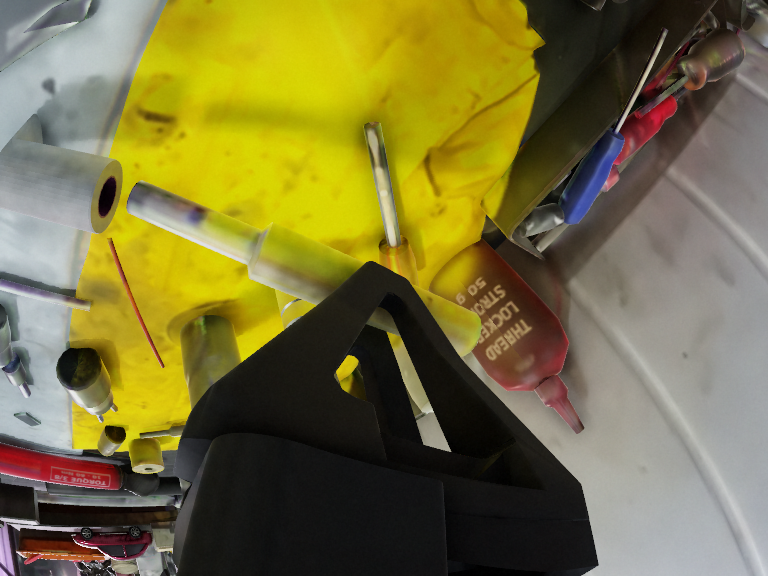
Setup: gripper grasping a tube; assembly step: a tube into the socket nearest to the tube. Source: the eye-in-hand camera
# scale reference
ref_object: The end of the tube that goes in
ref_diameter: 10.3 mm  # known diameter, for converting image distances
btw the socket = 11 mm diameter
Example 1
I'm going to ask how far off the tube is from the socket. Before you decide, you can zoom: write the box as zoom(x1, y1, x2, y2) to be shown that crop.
zoom(50, 80, 260, 290)
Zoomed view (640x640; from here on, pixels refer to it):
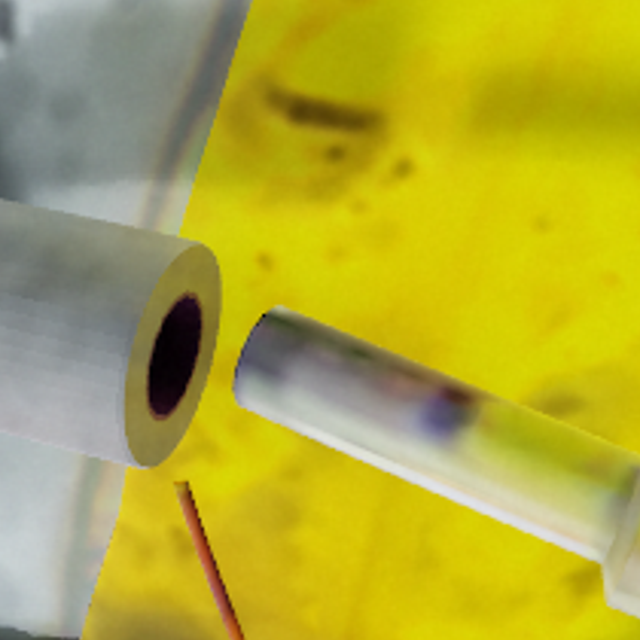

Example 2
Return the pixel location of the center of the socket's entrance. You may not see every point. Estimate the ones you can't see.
(175, 356)

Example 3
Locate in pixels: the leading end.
(255, 353)

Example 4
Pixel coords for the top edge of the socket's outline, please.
(191, 296)

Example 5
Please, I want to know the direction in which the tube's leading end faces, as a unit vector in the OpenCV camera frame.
[-0.84, -0.36, -0.40]

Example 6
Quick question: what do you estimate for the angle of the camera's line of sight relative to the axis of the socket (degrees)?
66.7

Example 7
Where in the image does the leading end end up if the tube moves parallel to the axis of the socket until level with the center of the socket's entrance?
(189, 337)

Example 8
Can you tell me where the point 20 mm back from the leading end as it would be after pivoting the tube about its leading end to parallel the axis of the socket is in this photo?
(448, 401)

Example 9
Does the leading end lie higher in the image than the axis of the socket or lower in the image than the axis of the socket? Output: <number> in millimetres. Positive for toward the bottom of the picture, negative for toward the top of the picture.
-2.0

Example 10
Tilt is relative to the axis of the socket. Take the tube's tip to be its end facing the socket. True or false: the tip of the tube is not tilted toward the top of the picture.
False

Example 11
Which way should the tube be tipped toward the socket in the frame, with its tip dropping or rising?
dropping
